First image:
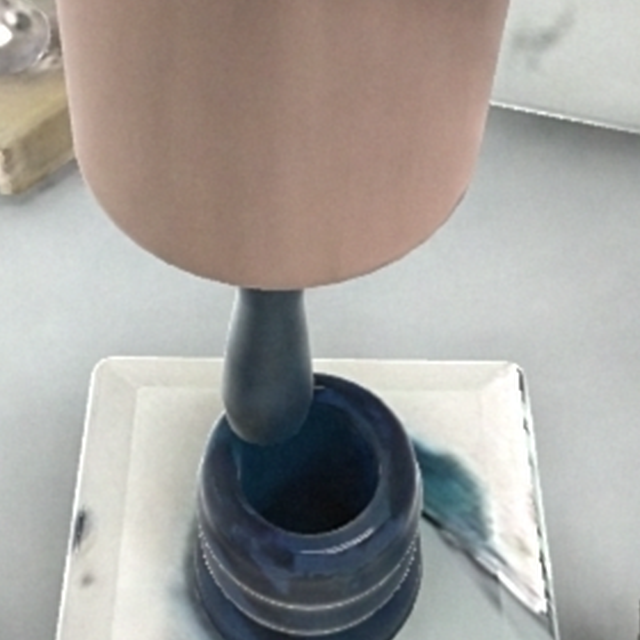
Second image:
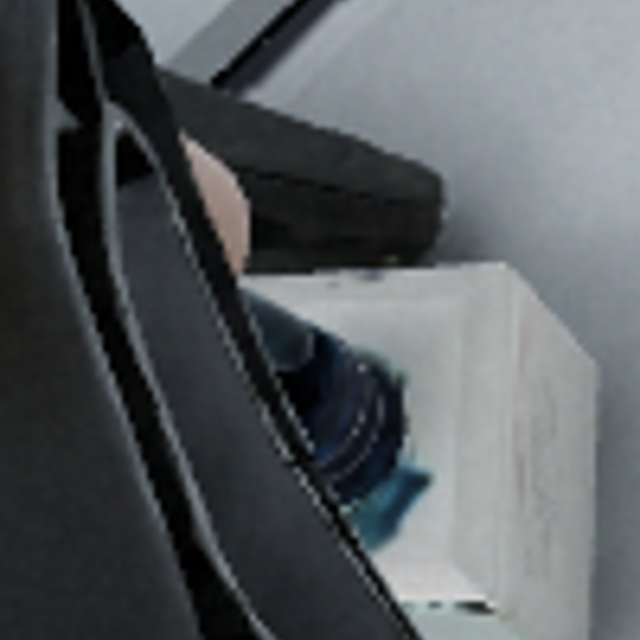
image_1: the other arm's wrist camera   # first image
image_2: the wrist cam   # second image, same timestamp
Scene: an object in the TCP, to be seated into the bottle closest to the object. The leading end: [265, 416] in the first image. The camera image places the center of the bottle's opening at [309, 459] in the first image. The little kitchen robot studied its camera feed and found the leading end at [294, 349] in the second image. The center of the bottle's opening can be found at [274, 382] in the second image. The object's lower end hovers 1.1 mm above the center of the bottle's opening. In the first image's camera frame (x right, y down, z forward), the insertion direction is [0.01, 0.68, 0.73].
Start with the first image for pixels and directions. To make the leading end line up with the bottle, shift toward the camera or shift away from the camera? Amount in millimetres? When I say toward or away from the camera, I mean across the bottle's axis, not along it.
toward, 1.9 mm
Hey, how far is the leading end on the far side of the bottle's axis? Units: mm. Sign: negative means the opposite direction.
1.9
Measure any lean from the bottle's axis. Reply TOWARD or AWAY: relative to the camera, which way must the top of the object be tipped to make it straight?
AWAY
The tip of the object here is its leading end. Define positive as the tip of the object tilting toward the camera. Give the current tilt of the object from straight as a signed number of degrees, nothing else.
-2
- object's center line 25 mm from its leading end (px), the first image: [277, 119]
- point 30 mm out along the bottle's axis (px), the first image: [315, 68]
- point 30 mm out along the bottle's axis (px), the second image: [114, 248]
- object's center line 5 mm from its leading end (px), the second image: [268, 330]
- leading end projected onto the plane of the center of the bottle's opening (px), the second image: [298, 353]
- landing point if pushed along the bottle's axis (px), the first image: [266, 425]
